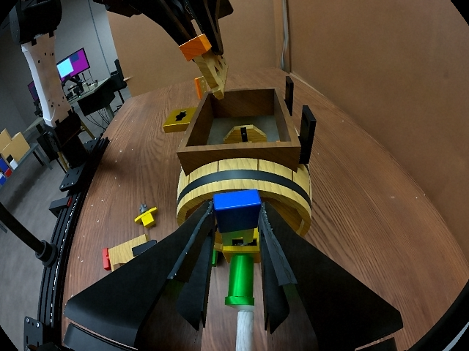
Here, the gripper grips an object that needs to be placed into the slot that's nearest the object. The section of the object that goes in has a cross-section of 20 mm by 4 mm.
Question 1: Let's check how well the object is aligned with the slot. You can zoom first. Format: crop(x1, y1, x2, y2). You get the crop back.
crop(190, 170, 290, 270)
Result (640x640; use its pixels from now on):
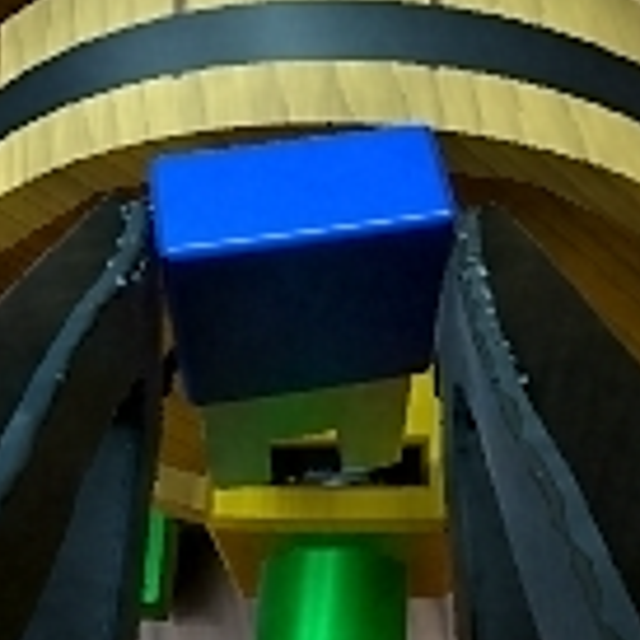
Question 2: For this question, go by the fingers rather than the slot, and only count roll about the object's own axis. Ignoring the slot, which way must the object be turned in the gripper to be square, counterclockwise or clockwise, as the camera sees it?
It must be turned clockwise in the gripper.
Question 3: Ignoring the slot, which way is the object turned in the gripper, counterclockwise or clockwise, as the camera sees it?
It's turned counterclockwise in the gripper.
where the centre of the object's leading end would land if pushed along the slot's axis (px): (309, 491)
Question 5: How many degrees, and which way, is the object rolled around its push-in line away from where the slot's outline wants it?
12° counterclockwise.
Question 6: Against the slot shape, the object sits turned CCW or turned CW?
CCW
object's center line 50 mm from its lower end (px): (301, 191)
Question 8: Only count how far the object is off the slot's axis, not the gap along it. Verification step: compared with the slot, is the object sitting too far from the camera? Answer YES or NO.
NO
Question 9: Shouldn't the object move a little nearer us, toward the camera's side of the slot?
No
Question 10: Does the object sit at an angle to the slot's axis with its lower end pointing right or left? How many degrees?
left, 5 deg
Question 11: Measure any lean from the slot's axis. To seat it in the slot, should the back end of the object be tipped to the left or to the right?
left
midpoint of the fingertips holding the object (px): (306, 266)
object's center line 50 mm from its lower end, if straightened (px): (240, 198)
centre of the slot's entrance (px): (329, 462)
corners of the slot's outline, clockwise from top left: (237, 440), (424, 439), (424, 483), (233, 483)
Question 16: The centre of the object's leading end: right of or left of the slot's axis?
left
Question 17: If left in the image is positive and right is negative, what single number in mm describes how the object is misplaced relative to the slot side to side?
+2.9 mm
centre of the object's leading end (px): (304, 471)
